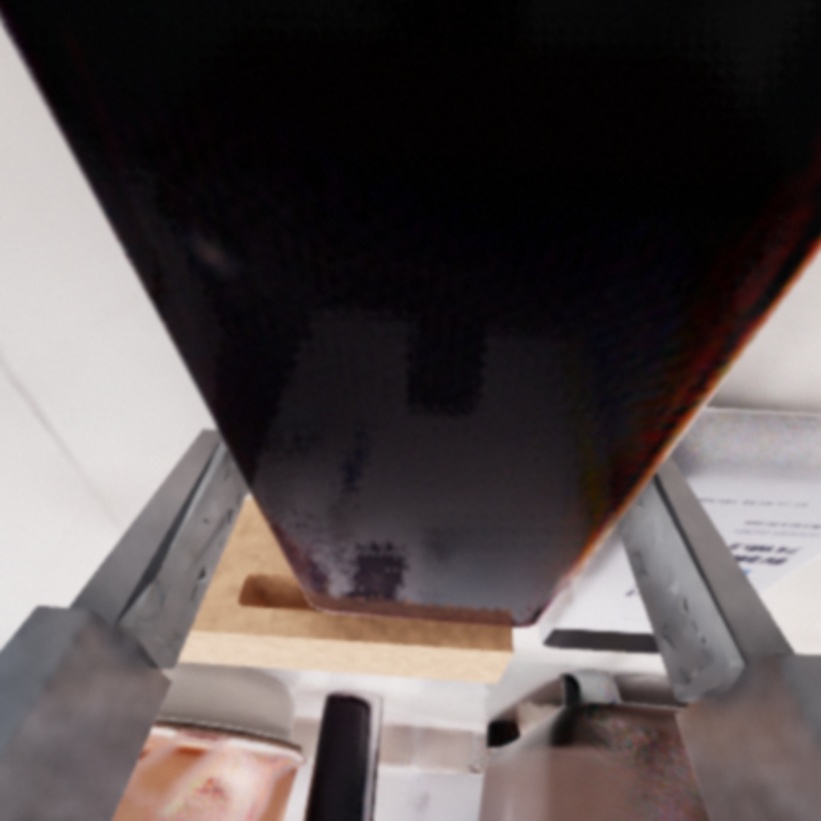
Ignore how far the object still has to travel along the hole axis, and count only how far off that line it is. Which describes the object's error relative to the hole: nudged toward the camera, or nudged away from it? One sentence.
It's nudged toward the camera.
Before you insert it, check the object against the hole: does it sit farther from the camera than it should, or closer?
Closer
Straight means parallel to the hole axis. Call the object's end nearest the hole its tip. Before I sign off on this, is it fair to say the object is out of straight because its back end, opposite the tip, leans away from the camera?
No
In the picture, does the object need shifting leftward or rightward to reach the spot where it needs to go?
It needs shifting leftward.
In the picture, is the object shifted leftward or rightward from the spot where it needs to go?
It's shifted rightward.
